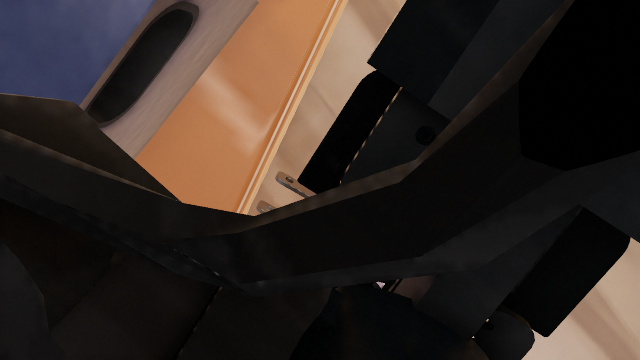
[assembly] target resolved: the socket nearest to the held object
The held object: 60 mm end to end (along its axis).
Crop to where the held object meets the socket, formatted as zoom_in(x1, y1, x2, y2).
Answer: zoom_in(70, 0, 410, 340)
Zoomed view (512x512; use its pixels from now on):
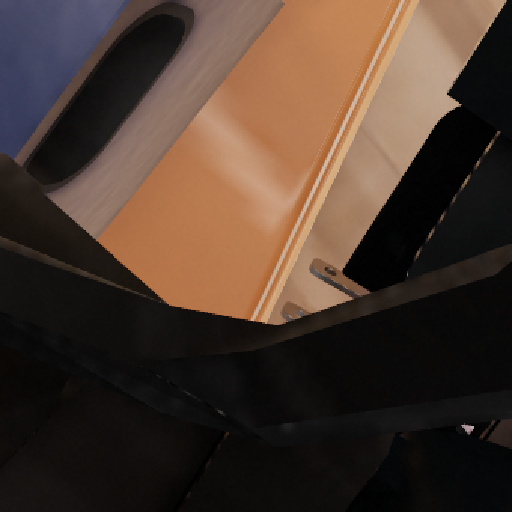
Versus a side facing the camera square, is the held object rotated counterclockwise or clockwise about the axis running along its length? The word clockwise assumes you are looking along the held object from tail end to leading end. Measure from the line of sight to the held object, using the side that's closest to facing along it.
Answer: Counterclockwise
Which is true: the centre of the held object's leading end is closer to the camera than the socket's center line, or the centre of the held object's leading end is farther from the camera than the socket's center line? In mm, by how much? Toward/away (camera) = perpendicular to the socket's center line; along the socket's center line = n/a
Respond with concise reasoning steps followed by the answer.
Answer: Leading end at [296, 285], socket at [107, 103]
Gap along the axis ≈ 53.4 mm
Pushed straight in, it lands at [106, 120]
Its miss has a component of 11.1 px farther from the camera
Scale that way ≈ 1.51 px/mm
Offset = 11.1 / 1.51 = 7.4 mm
Answer: Farther, 7.4 mm
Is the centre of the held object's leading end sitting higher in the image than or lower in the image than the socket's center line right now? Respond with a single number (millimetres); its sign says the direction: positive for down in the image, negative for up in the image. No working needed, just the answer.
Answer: +2.7
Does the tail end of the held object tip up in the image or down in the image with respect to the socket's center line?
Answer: Up
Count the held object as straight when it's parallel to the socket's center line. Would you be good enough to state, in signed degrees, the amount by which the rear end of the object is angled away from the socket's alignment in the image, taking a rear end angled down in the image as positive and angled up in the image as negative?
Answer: -12°
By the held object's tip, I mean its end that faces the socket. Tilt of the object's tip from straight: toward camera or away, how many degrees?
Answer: Toward, 6°
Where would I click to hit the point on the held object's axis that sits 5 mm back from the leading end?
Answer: [316, 296]
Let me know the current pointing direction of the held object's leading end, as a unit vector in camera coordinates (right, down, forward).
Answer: [-0.85, -0.49, -0.20]
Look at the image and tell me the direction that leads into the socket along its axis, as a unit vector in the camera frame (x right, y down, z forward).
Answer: [-0.75, -0.66, -0.08]
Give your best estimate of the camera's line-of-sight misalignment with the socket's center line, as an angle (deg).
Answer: 73°
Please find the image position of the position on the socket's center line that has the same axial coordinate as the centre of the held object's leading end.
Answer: [305, 276]
